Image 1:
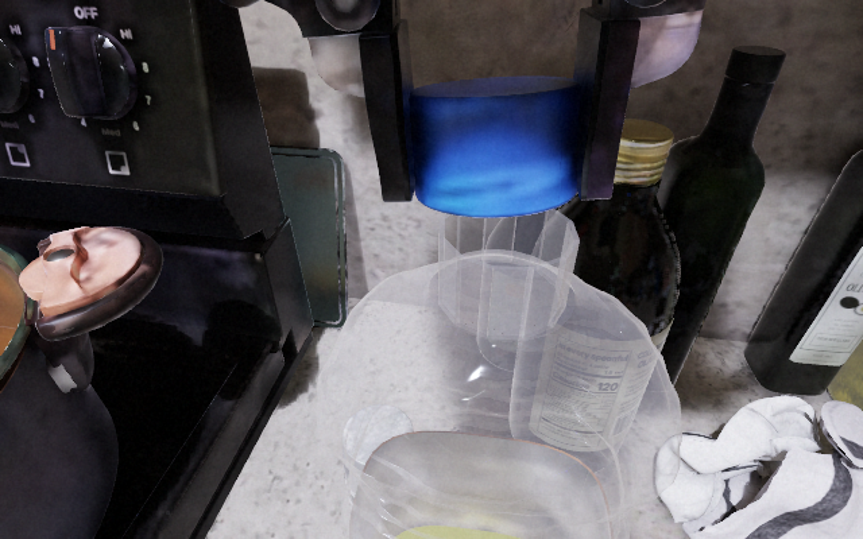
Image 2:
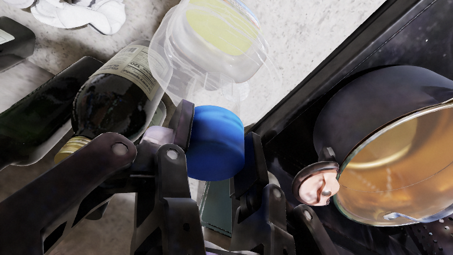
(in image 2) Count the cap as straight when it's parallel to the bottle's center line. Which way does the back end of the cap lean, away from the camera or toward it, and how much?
Away from the camera, 11 degrees.
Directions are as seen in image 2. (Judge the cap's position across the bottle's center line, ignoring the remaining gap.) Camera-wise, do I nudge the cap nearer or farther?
nearer
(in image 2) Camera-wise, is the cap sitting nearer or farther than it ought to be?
farther
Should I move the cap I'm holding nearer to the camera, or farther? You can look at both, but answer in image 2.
I should move it nearer.
